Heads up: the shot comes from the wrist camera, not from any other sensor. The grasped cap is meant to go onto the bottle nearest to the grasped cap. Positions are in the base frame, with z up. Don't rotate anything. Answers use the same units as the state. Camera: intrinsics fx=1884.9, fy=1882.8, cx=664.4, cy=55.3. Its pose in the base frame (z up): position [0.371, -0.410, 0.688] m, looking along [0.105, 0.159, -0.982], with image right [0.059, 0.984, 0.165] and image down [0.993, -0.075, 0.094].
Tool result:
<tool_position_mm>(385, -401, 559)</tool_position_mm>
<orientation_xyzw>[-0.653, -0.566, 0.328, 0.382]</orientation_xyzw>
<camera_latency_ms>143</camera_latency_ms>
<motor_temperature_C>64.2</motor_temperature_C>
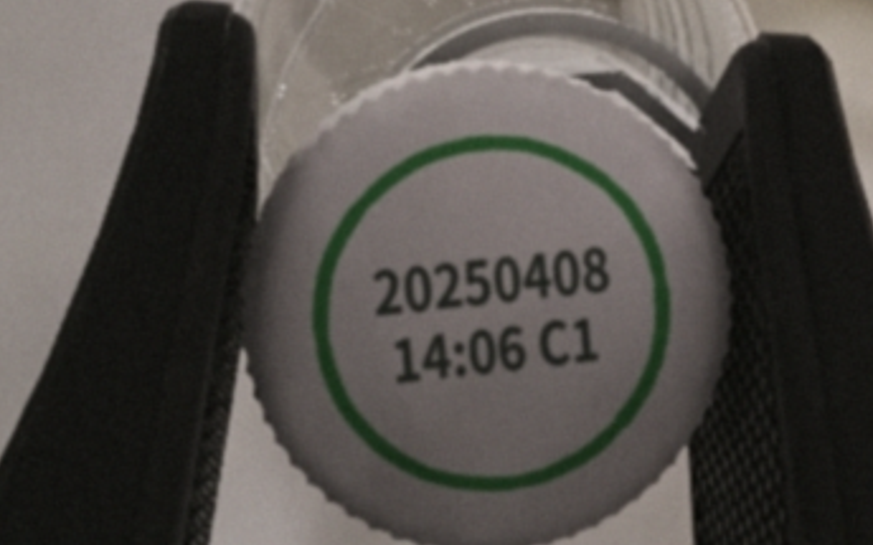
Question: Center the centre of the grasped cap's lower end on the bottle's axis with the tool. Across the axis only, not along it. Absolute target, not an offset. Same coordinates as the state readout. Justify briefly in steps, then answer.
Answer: Now at (385, -401, 559)
Move by (-2, 7, 0)
x: 385 - 2 = 383
y: -401 + 7 = -394
z: 559 + 0 = 559
Answer: (383, -394, 559)

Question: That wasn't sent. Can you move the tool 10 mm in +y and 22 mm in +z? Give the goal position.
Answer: (385, -391, 581)
